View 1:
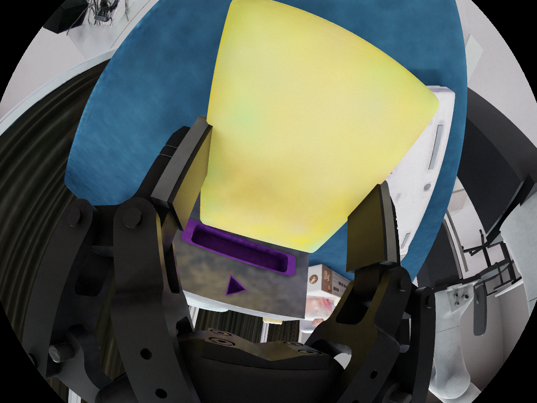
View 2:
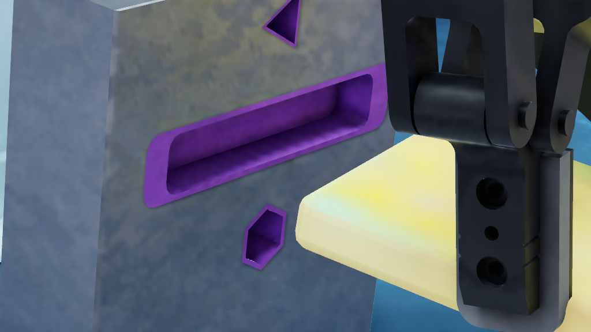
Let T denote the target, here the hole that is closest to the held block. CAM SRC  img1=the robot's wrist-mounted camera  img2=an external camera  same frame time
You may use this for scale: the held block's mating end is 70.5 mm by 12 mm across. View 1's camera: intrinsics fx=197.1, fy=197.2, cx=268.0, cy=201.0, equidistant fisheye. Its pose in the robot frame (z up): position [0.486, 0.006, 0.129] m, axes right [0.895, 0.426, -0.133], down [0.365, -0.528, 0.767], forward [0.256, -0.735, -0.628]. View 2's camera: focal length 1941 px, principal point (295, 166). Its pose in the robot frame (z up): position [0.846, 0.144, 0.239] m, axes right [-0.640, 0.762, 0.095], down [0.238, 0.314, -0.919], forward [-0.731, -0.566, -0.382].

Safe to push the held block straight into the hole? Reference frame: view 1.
Not yet. Swing the held block's tail end 8° right and 5° down in the image, pivoting on its leading end. Then guide it straight in.
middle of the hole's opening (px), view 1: (242, 250)
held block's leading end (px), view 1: (259, 233)
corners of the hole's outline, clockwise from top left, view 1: (196, 222), (288, 255), (286, 273), (189, 241)
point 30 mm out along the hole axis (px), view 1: (259, 233)
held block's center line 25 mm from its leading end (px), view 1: (272, 207)
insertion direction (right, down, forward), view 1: [-0.43, 0.53, 0.73]
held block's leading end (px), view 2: (369, 173)
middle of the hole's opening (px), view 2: (275, 131)
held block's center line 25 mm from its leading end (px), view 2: (468, 211)
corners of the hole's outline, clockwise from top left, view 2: (170, 136), (374, 71), (367, 126), (165, 198)
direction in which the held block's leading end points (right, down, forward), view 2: [-0.84, -0.33, 0.42]
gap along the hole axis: 28.7 mm
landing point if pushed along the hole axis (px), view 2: (273, 134)
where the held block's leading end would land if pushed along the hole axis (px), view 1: (243, 249)
